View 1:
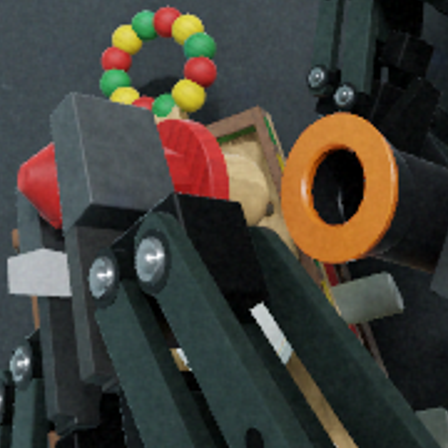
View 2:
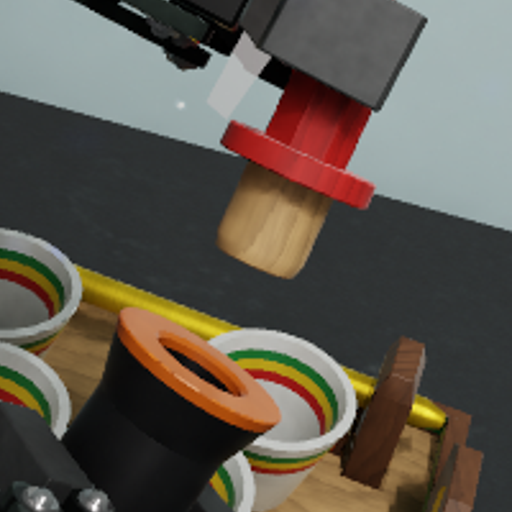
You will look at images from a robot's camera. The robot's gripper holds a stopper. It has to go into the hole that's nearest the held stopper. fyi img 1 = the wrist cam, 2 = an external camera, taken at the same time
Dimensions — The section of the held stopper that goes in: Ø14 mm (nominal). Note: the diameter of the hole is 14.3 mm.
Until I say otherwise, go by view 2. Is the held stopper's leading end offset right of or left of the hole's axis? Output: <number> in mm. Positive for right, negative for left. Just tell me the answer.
-2.3

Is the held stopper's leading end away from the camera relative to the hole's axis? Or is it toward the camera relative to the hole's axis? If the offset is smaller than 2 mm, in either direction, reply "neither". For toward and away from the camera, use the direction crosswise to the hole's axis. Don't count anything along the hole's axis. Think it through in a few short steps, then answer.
View 2: leading end at [253, 262], hole at [202, 363]
View 1: leading end at [244, 194], hole at [331, 185]
Let g be the gap along the axis, d the offset away from view 2's camera, and s the offset to the right in view 2
s ≈ -2.3 mm
In view 2 it looks 16.4 mm out along the axis: 0.97 g + 0.22 d = 16.4
In view 1 it looks 6.6 mm across the axis (down is positive): 0.6 d - 0.8 s = 6.6
Solving: g = 15.1 mm, d = 7.9 mm
Final answer: Away

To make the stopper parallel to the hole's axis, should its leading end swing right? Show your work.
Leading end at [253, 262]
20 mm back along its center line: [309, 140]
If it were straight, that would be at [330, 152]
The difference has a component of 24.0 px left
At about 6.71 px/mm, that's 24.0 / 6.71 = 3.6 mm
Its tail end leans asin(3.6 / 20) = 10° that way, so its leading end points right
Final answer: No
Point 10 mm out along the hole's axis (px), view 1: [291, 172]
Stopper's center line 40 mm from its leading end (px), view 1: [53, 180]
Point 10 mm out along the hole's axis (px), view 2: [242, 306]
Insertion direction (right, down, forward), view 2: [-0.57, 0.82, 0.00]
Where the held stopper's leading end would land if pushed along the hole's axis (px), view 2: [196, 344]
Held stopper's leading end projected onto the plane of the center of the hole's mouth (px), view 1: [305, 212]
